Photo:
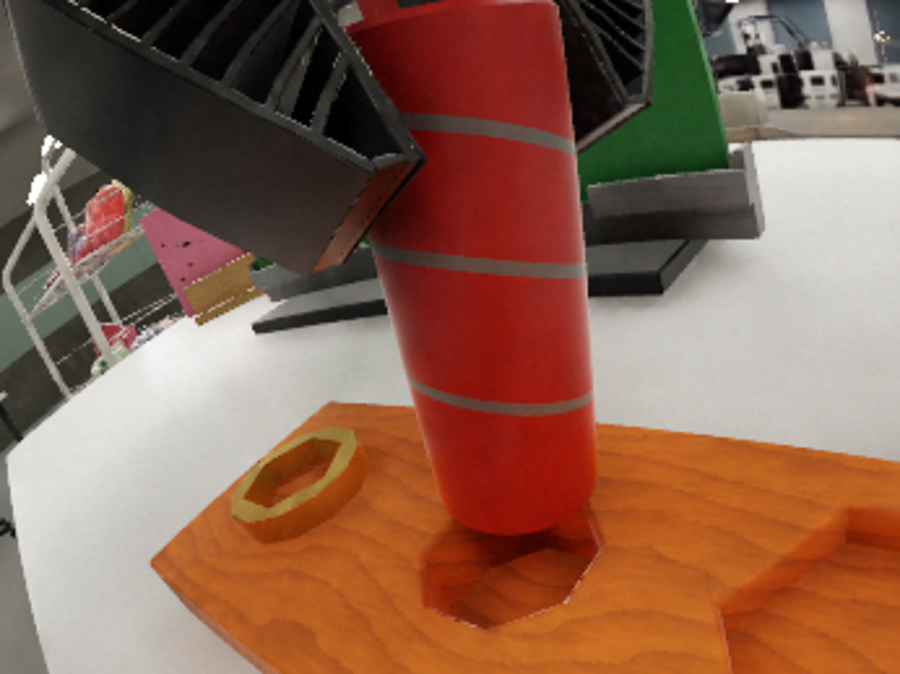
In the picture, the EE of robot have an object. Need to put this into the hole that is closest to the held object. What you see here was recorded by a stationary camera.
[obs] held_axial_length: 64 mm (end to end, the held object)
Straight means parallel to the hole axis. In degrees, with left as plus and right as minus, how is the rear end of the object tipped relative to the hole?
-8°

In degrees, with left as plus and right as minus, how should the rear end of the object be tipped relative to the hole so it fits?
+8°

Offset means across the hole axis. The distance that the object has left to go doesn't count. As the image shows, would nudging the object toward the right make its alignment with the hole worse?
Yes

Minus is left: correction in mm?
-5 mm

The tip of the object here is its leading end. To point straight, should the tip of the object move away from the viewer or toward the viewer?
toward

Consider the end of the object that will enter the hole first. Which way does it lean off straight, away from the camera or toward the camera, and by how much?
Away from the camera, 8°

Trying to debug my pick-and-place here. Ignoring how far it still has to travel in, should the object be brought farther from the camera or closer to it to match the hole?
Closer

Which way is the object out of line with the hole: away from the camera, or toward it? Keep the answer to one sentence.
It is out of line away from the camera.
